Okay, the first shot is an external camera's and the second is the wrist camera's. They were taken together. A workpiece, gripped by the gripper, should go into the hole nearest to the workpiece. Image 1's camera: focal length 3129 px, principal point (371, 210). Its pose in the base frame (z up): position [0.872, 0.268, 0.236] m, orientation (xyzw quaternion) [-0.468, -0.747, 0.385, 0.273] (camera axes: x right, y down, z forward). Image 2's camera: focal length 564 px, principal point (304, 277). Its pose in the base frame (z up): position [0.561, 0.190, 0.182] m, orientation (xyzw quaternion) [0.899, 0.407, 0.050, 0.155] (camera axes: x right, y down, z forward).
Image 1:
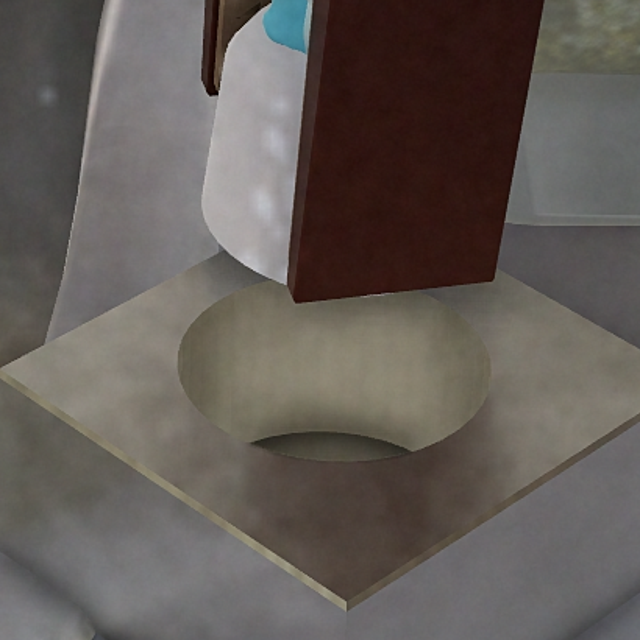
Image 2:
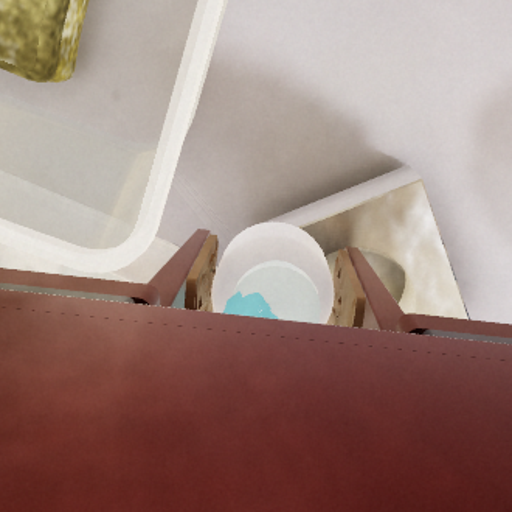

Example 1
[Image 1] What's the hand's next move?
Swing the workpiece's tail end 6° left and 2° farther from the camera, pivoting on its leading end. Move the workpiece 25.6 mm closer to the camera. Then slide it straight in.
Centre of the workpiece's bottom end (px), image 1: (332, 215)
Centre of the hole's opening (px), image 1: (334, 363)
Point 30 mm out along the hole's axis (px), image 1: (346, 137)
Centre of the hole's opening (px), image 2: (355, 305)
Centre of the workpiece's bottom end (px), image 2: (273, 276)
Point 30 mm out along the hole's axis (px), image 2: (362, 351)
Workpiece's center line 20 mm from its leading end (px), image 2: (273, 295)
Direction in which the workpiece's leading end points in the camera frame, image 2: [-0.04, -0.24, 0.97]
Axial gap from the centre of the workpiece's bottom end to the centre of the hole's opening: 2.9 mm
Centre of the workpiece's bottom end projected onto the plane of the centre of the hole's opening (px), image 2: (274, 273)
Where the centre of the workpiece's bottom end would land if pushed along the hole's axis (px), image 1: (331, 235)
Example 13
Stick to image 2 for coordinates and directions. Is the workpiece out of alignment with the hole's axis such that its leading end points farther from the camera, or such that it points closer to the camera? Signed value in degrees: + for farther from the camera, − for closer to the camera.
+5
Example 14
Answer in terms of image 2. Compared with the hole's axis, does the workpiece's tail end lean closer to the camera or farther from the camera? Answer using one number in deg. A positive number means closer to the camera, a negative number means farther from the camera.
+5
